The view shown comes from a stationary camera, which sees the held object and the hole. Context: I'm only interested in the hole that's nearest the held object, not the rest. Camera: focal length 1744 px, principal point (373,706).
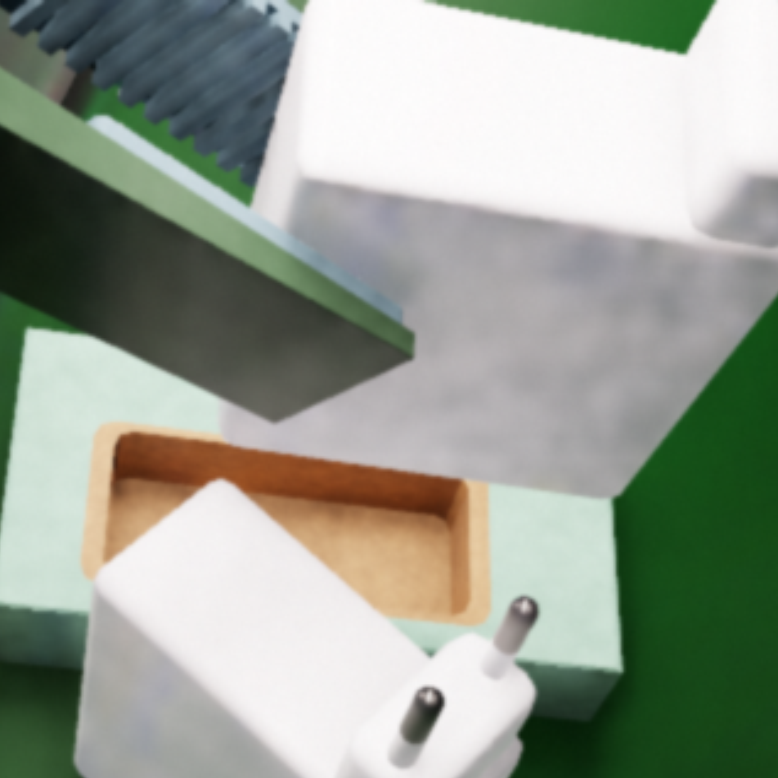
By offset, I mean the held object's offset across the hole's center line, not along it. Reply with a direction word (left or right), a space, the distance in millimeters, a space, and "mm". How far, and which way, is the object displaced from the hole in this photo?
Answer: right 13.4 mm
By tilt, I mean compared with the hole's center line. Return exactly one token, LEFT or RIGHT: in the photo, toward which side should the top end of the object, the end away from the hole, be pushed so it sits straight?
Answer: LEFT
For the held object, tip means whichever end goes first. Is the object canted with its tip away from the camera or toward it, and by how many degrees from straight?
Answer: Tip away from the camera, 6°
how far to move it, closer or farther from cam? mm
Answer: farther, 6.7 mm
